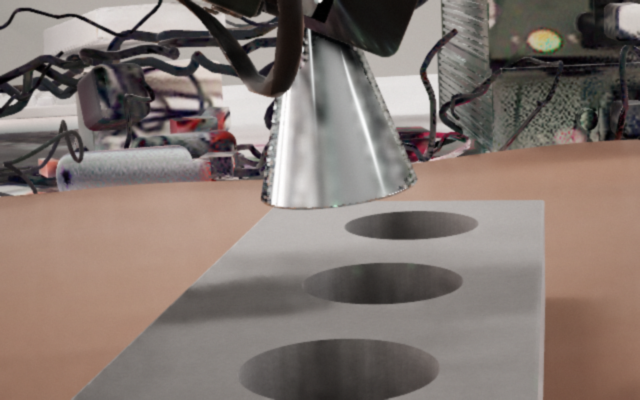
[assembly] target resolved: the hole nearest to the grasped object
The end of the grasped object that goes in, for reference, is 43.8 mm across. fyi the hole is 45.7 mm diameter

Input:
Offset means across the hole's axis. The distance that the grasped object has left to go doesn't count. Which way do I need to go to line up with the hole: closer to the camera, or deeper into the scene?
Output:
Deeper into the scene.

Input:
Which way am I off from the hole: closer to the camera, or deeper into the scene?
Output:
Closer to the camera.

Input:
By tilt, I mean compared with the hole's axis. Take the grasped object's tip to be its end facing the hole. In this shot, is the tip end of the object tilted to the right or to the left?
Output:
It's tilted to the right.

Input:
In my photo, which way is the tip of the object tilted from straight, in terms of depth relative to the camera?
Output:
Away from the camera

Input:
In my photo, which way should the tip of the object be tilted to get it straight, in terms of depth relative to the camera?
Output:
Toward the camera

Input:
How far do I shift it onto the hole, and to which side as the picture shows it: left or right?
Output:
11 mm to the right

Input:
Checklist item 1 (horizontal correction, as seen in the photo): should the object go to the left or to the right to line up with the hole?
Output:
Right

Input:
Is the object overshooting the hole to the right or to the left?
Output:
left
